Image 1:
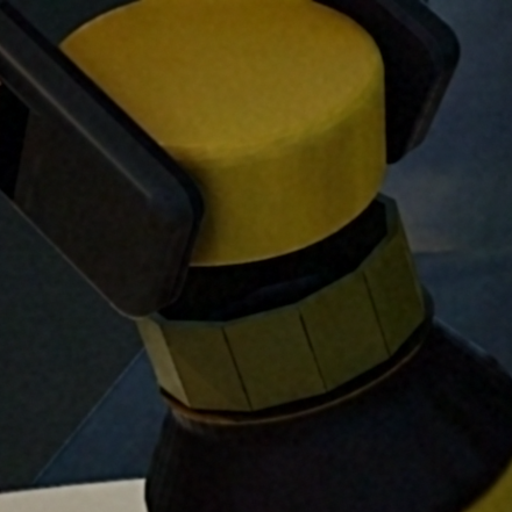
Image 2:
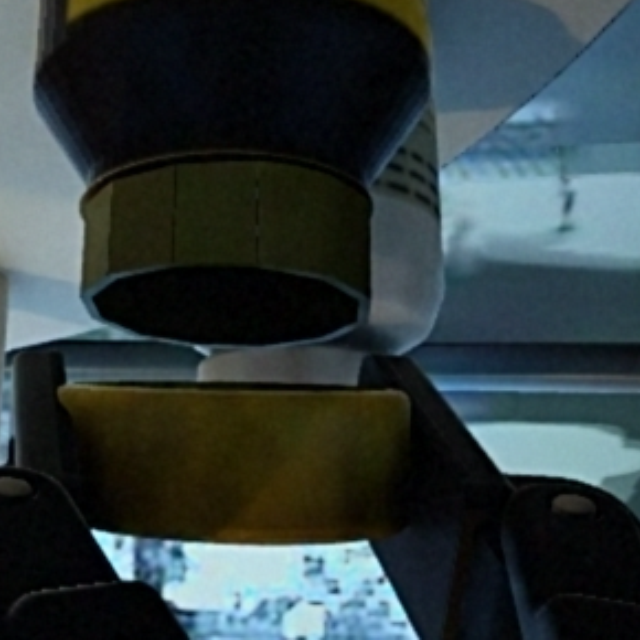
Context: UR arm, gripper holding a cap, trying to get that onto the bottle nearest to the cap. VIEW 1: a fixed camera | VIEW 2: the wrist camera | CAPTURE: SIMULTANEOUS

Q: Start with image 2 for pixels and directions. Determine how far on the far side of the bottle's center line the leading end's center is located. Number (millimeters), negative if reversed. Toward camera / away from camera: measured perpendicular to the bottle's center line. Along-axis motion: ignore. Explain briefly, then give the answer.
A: Image 2: leading end at [227, 383], bottle at [223, 311]
Image 1: leading end at [219, 177], bottle at [262, 250]
Let g be the gap along the axis, d the offset away from image 2's camera, and s the offset to the right in image 2
s ≈ 0.5 mm
In image 2 it looks 8.7 mm out along the axis: 0.95 g + 0.3 d = 8.7
In image 1 it looks -2.2 mm across the axis (right is positive): 0.73 d + 0.68 s = -2.2
Solving: g = 10.3 mm, d = -3.5 mm
Final answer: -3.5

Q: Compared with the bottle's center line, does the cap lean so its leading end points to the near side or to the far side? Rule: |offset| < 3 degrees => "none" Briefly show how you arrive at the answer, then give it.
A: If it were straight, the cap would be seen about 76° from end-on
It's seen about 92° from end-on
Its tail end leans 92 - 76 = 16° to the far side, so its leading end points to the near side
Final answer: near side
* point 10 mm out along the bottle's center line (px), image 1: [239, 181]
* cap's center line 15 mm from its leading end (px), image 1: [209, 72]
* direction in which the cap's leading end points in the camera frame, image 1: [0.07, 0.78, 0.62]
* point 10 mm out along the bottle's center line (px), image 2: [222, 388]
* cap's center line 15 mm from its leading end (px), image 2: [225, 509]
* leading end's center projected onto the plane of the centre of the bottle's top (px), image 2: [228, 302]
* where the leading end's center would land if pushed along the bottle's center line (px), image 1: [243, 247]

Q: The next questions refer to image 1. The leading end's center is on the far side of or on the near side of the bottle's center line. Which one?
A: far side

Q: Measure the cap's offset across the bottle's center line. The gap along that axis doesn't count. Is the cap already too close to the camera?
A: No
